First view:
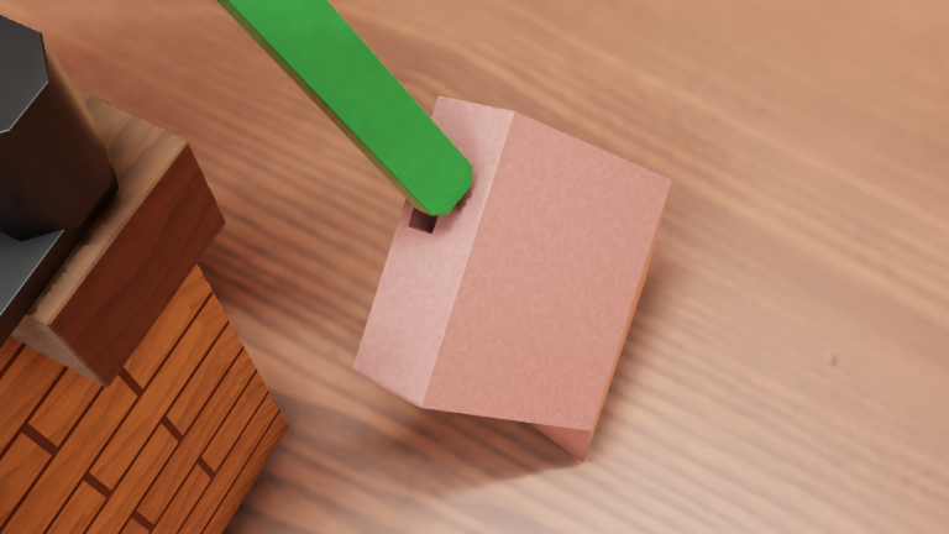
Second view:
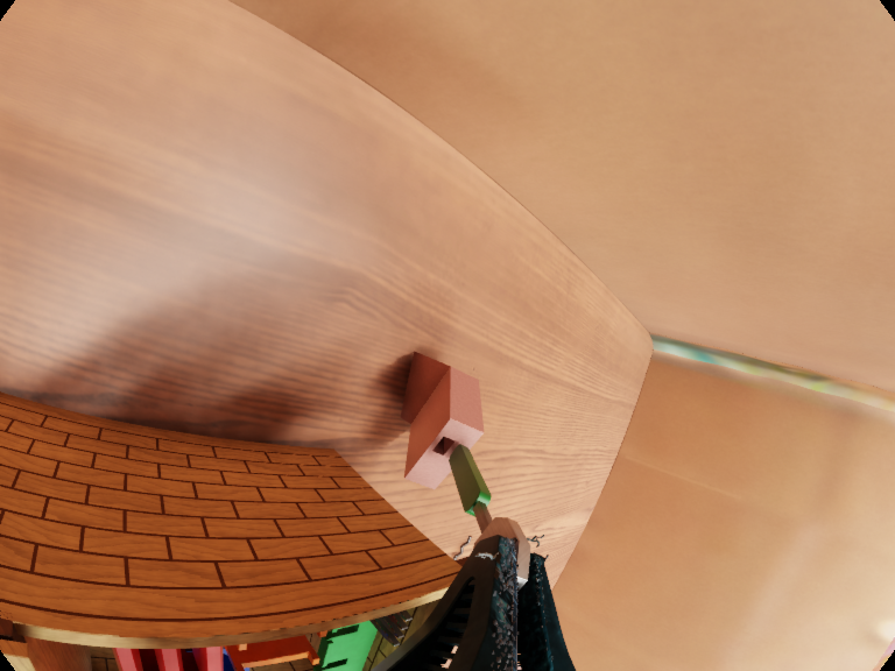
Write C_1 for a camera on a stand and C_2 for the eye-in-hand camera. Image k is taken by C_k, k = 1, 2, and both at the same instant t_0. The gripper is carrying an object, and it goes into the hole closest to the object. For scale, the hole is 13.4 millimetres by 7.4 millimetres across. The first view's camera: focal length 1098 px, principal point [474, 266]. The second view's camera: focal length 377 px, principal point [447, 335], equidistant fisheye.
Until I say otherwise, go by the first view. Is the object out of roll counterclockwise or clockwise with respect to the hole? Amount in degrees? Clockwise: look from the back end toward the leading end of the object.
clockwise, 5°

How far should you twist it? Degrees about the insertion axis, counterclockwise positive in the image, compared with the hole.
+5

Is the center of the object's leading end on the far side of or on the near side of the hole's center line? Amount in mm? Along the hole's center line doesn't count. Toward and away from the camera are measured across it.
near side, 8.5 mm

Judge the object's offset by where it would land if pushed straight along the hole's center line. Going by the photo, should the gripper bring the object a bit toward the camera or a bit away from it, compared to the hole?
A bit away from the camera, 8.5 mm.
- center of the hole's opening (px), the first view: [430, 197]
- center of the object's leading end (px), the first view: [452, 196]
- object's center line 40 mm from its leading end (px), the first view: [312, 44]
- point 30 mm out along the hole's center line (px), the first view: [306, 156]
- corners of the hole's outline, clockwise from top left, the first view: [428, 160], [453, 167], [432, 234], [407, 226]
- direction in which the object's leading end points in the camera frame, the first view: [0.56, 0.58, 0.59]
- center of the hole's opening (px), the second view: [443, 446]
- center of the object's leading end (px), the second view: [458, 453]
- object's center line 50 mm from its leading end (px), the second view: [473, 493]
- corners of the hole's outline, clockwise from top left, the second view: [443, 436], [455, 441], [443, 455], [432, 451]
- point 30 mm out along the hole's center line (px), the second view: [442, 487]
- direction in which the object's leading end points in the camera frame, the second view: [-0.11, -0.06, 0.99]
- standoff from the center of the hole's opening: 2.5 mm
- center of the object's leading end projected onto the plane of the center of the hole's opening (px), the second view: [457, 450]
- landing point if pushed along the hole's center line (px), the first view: [461, 199]
